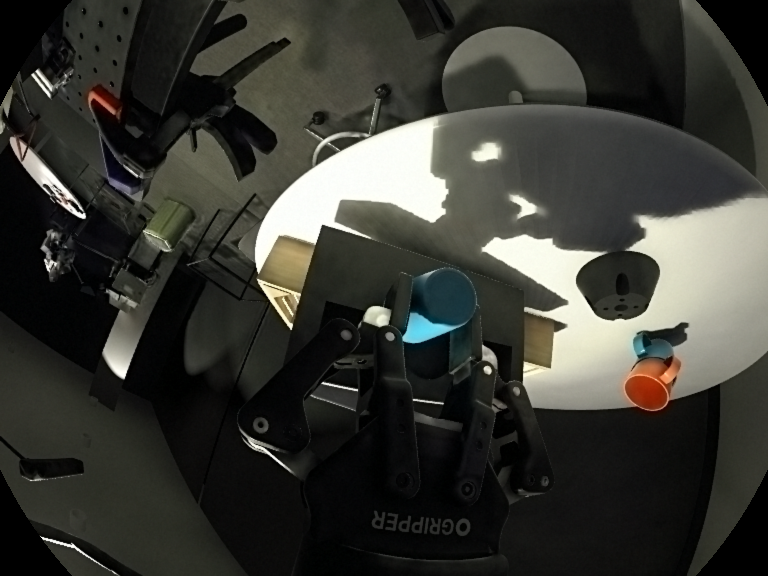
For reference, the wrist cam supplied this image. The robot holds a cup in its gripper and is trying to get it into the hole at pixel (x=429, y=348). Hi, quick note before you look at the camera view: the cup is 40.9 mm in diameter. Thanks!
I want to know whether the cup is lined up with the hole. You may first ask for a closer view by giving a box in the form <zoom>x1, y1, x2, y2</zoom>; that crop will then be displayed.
<zoom>320, 220, 510, 410</zoom>
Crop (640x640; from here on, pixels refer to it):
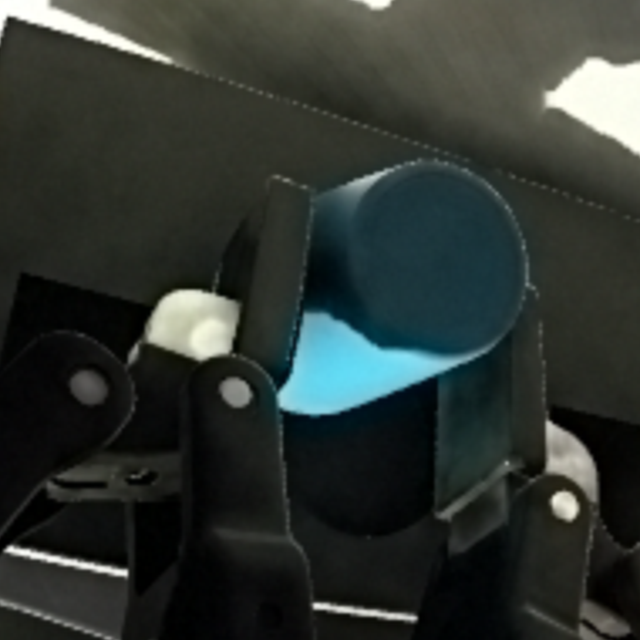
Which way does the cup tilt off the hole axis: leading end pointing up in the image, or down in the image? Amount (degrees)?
up, 5°
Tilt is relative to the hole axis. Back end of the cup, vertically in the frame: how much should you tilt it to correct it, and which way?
5°, up
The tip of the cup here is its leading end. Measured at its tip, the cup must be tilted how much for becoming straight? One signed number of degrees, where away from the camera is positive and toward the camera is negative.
-6°
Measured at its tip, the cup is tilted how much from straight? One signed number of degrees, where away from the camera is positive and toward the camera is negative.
+6°
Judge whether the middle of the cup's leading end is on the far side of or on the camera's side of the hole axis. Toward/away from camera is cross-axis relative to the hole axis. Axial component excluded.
camera's side
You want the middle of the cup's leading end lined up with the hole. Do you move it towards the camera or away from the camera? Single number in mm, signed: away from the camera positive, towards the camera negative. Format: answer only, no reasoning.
3.0
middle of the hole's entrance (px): [368, 433]
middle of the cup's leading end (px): [312, 309]
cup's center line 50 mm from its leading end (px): [432, 263]
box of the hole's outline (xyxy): [271, 332, 456, 536]
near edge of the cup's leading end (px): [219, 348]
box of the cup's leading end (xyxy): [211, 207, 407, 414]
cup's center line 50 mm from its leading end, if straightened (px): [444, 224]
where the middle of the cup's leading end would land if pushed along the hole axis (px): [300, 317]
